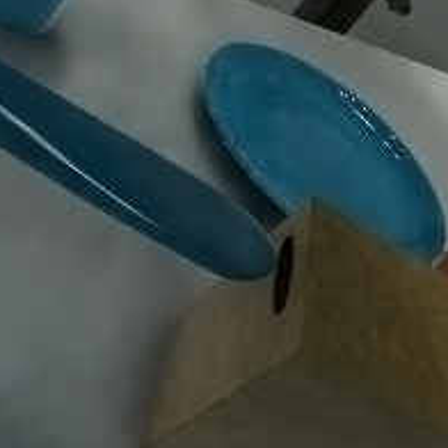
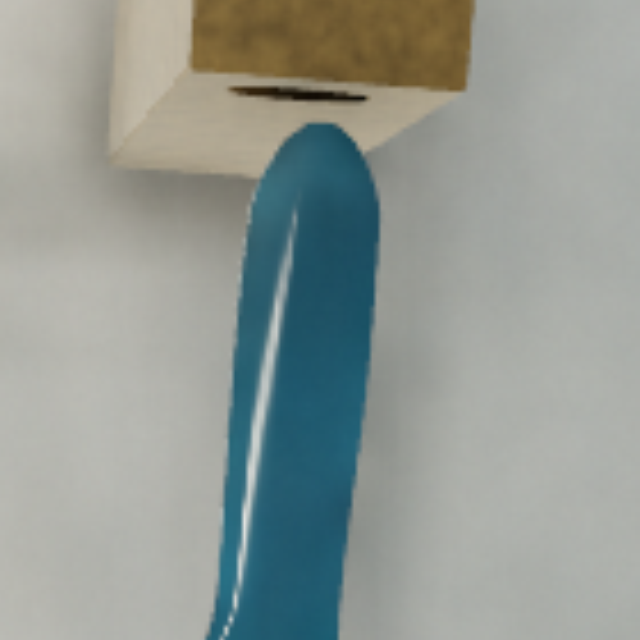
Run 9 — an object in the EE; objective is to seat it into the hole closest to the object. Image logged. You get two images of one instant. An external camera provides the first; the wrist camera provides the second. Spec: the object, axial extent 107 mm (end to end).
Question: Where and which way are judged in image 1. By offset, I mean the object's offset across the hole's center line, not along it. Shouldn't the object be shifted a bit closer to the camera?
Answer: No
